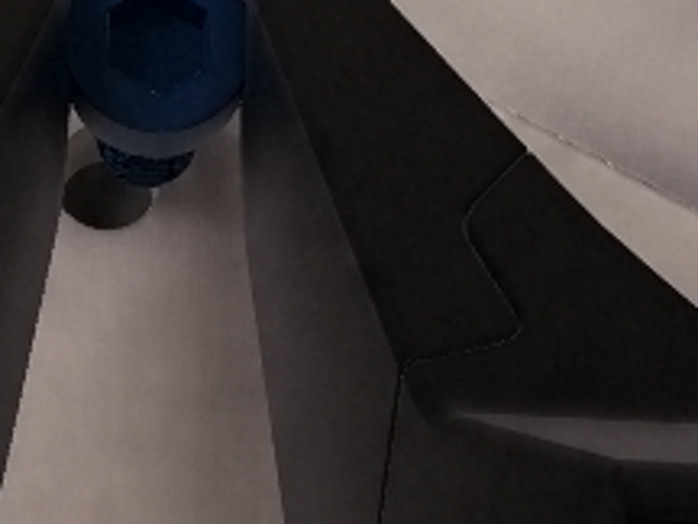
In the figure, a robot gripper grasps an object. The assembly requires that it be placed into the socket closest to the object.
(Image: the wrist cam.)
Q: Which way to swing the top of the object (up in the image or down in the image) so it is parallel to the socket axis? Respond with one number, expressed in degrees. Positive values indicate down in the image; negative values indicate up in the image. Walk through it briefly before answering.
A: Leading end at (146, 138)
20 mm back along its center line: (154, 70)
If it were straight, that would be at (153, 69)
The difference has a component of 1.4 px down in the image
At about 13.6 px/mm, that's 1.4 / 13.6 = 0.1 mm
Its top leans asin(0.1 / 20) = 0° that way
Answer: 0
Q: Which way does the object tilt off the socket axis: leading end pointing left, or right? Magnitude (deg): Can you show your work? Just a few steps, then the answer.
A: Leading end at (146, 138)
20 mm back along its center line: (154, 70)
If it were straight, that would be at (153, 69)
The difference has a component of 0.7 px right
At about 14.13 px/mm, that's 0.7 / 14.13 = 0.0 mm
Its top leans asin(0.0 / 20) = 0° that way
Answer: 0 deg
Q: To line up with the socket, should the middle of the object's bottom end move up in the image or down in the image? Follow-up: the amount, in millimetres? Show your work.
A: Leading end at (146, 138), socket at (106, 175)
Gap along the axis ≈ 5.2 mm
Pushed straight in, it lands at (144, 153)
Its miss has a component of 21.7 px up in the image
Scale that way ≈ 11.6 px/mm
Offset = 21.7 / 11.6 = 1.9 mm
Answer: down, 1.9 mm
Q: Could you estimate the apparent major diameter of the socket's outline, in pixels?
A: 107 px
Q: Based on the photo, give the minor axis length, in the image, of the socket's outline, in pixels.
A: 104 px
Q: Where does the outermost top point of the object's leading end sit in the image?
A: (145, 89)
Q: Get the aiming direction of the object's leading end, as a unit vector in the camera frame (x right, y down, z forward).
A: [0.02, 0.35, 0.93]
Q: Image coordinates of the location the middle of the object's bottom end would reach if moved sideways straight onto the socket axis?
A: (106, 161)
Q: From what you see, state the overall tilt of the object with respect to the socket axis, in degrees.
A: 0 deg
